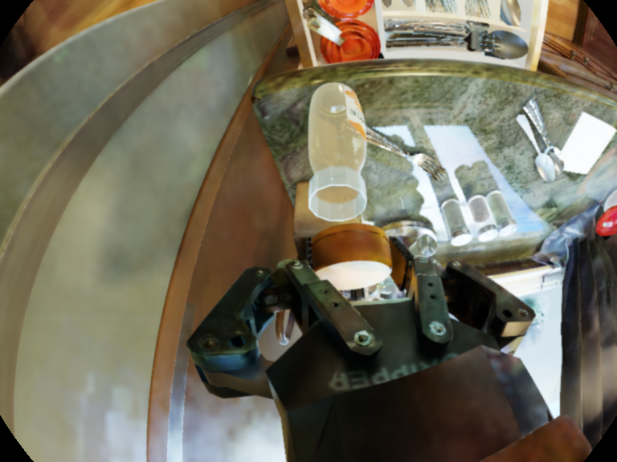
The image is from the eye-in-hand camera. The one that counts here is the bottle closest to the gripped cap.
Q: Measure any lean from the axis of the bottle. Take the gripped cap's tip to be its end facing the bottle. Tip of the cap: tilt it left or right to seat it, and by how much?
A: Right by 3.0°
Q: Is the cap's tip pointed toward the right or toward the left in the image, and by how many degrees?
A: Toward the left, 3.0°
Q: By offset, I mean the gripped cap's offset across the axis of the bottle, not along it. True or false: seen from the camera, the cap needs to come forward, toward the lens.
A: False
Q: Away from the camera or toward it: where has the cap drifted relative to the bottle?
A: Toward it
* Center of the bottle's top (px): (337, 204)
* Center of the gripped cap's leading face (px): (348, 244)
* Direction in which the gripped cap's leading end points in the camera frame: [-0.01, -0.84, 0.54]
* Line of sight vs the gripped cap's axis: 60.8 degrees
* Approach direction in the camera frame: [0.04, -0.84, 0.54]
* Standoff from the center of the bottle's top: 44 mm
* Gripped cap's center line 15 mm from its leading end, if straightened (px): (349, 264)
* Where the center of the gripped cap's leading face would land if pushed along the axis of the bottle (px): (345, 195)
